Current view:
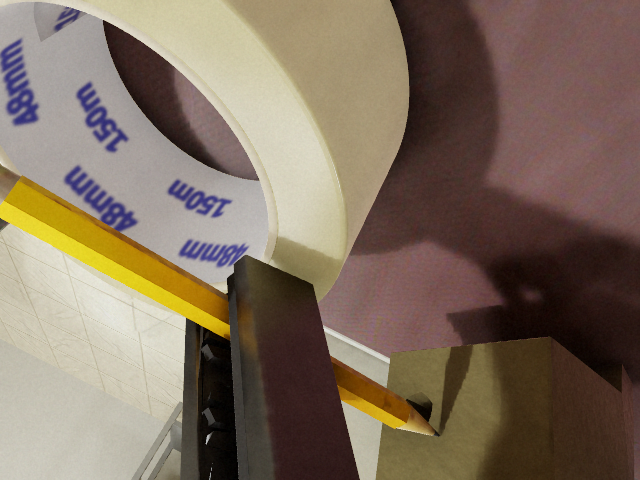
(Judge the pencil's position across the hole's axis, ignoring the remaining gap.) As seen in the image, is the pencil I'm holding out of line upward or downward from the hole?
downward

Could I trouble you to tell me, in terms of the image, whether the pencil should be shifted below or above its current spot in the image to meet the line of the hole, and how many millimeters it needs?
Above, 4 mm

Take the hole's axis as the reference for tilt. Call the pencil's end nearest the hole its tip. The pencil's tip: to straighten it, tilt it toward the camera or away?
Away, by 4.9°.

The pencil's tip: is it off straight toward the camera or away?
Toward, by 4.9°.

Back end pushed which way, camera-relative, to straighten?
Toward the camera.

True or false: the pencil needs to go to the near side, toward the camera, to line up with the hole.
False

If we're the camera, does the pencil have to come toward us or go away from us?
away from us

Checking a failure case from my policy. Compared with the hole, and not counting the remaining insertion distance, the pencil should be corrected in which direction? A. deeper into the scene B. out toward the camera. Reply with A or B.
A

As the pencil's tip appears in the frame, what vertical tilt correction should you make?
Tip tilted up

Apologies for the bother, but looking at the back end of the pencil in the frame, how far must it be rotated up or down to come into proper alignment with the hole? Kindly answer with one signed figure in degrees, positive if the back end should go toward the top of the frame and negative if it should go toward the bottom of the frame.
-3.7°
